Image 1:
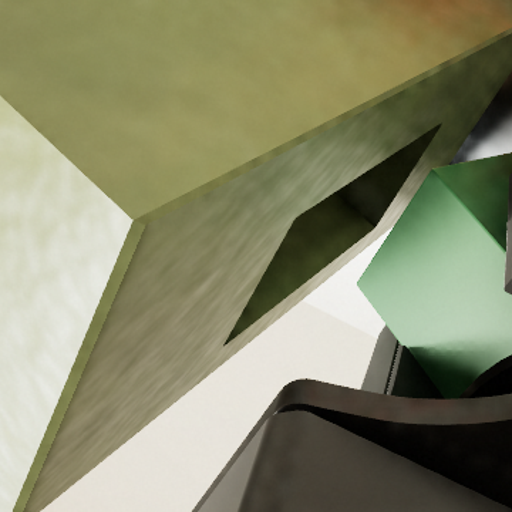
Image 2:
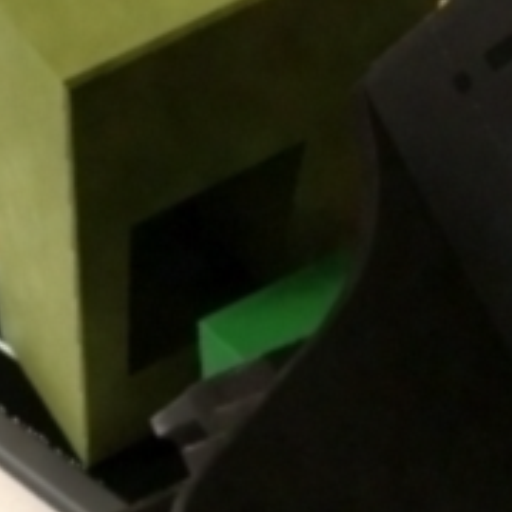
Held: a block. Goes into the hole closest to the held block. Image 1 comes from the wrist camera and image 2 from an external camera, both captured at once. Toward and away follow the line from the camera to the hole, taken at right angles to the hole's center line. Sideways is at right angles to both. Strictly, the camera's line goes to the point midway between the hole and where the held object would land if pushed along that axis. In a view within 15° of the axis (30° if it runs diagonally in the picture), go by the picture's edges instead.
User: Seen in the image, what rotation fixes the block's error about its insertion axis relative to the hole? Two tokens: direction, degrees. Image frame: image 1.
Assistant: anticlockwise 3
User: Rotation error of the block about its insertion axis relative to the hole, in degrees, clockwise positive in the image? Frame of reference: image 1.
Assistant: +3
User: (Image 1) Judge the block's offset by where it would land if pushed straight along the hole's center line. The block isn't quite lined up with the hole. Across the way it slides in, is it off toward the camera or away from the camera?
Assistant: away
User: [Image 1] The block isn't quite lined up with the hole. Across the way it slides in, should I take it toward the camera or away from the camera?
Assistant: toward
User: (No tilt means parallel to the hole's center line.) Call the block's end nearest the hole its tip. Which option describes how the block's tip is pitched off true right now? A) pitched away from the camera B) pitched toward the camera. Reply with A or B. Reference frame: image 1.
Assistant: A
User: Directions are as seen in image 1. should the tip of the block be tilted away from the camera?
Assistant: no
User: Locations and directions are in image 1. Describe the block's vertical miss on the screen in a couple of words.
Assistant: Too far up
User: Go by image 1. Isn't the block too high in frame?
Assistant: Yes
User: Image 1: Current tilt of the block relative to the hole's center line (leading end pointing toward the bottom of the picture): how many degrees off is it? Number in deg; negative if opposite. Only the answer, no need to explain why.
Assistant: -9
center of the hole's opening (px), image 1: (343, 224)
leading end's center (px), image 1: (468, 206)
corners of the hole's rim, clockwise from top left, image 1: (295, 218), (444, 120), (375, 228), (222, 347)
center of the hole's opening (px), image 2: (209, 268)
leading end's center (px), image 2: (272, 375)
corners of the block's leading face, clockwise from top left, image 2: (196, 320), (342, 246), (337, 421), (210, 490)
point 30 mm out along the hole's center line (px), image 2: (341, 427)
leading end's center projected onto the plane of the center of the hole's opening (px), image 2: (227, 319)
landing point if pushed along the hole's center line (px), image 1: (414, 161)
